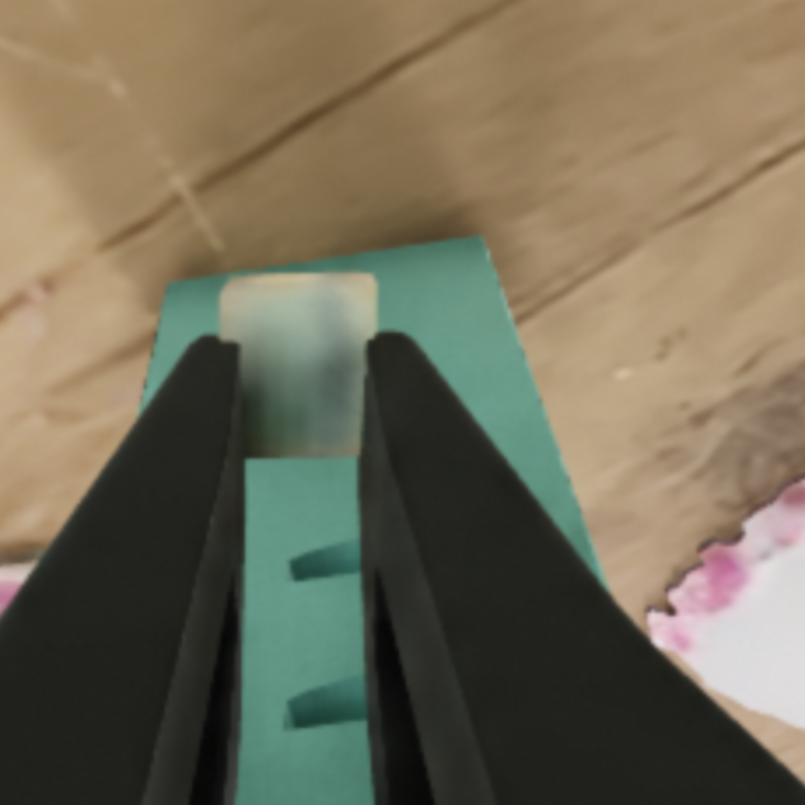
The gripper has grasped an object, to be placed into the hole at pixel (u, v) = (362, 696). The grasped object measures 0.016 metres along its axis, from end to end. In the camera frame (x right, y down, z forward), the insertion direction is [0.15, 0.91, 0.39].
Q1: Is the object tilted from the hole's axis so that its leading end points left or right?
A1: Left
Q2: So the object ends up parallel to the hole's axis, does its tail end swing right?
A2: No
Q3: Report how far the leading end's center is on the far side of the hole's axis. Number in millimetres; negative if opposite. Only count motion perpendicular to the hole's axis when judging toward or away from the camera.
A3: -10
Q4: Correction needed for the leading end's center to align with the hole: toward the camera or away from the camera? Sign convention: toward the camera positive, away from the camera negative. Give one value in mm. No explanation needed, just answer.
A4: -10
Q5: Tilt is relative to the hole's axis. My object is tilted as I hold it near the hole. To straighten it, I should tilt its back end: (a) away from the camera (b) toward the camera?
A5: a
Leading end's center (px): [298, 451]
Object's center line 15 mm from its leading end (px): [298, 287]
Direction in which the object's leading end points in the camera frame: [-0.02, 0.84, 0.55]
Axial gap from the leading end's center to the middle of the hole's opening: 35 mm
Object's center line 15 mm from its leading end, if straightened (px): [260, 267]
